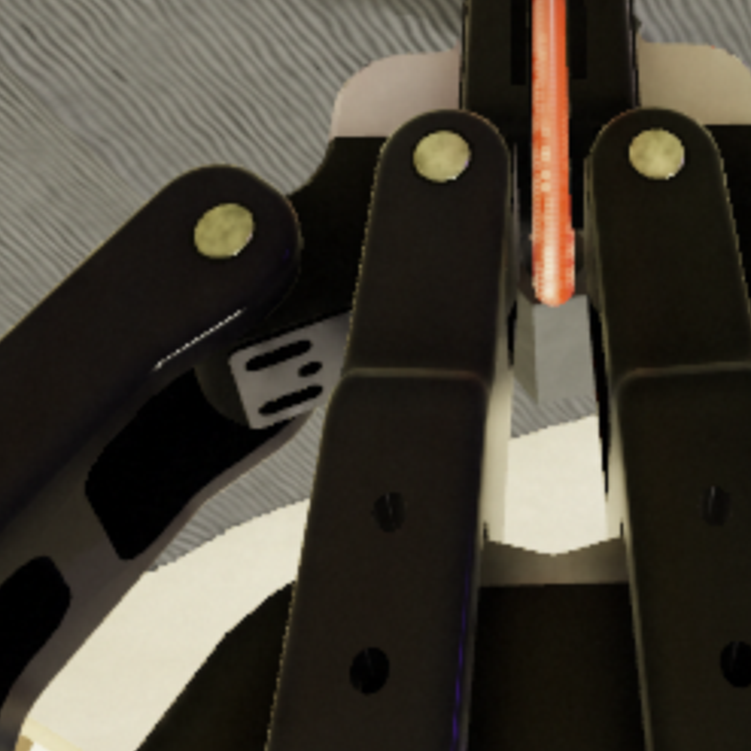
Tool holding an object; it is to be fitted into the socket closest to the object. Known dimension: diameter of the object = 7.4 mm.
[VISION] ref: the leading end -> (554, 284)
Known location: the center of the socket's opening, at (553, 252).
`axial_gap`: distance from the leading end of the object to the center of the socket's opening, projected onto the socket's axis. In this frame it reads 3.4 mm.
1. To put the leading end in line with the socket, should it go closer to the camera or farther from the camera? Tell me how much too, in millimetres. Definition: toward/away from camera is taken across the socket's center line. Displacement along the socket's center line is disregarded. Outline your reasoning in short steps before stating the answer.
Leading end at (554, 284), socket at (553, 252)
Gap along the axis ≈ 3.4 mm
Pushed straight in, it lands at (554, 296)
Its miss has a component of 43.8 px closer to the camera
Scale that way ≈ 4.77 px/mm
Offset = 43.8 / 4.77 = 9.2 mm
Answer: Farther, 9.2 mm
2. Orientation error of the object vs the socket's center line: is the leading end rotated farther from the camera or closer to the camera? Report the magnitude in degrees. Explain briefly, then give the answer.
Leading end at (554, 284)
50 mm back along its center line: (551, 163)
If it were straight, that would be at (547, 93)
The difference has a component of 63.1 px closer to the camera
At about 5.0 px/mm, that's 63.1 / 5.0 = 12.6 mm
Its rear end leans asin(12.6 / 50) = 15° that way, so its leading end points farther from the camera
Answer: Farther, 15°
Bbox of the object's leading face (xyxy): [534, 264, 574, 305]
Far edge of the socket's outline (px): (552, 223)
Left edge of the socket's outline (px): (519, 253)
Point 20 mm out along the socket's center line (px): (551, 182)
